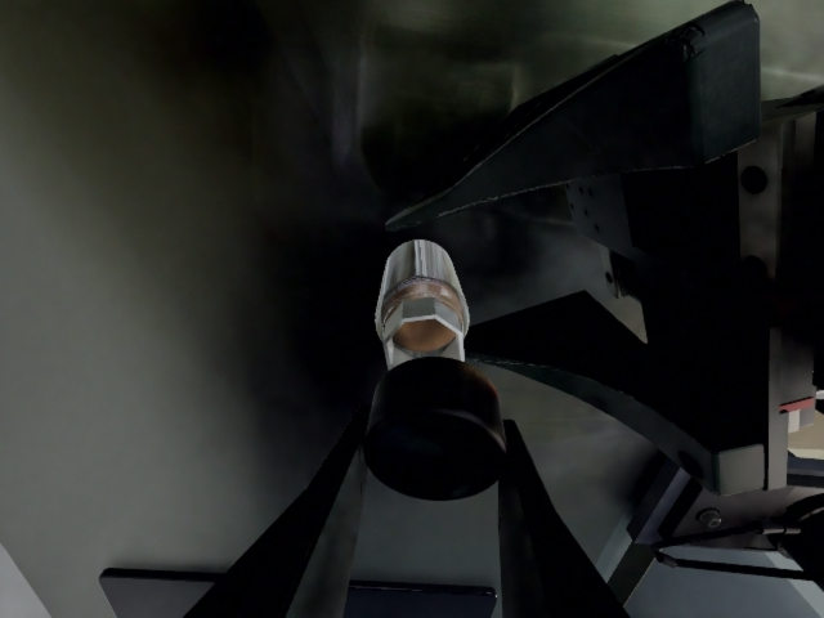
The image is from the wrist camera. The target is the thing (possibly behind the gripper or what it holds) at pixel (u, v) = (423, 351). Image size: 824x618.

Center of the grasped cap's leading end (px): [435, 404]
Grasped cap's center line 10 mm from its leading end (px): [435, 432]
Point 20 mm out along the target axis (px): [426, 385]
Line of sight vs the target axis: 32°
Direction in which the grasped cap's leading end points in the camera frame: [0.07, -0.52, 0.85]
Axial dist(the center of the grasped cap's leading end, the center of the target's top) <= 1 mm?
No
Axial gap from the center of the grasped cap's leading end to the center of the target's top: 27.9 mm
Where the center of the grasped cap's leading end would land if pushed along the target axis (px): [430, 353]
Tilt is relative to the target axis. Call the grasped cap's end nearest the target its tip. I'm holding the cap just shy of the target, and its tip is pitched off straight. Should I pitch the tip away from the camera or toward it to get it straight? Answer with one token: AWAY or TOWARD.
AWAY
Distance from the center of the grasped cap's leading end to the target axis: 2.7 mm
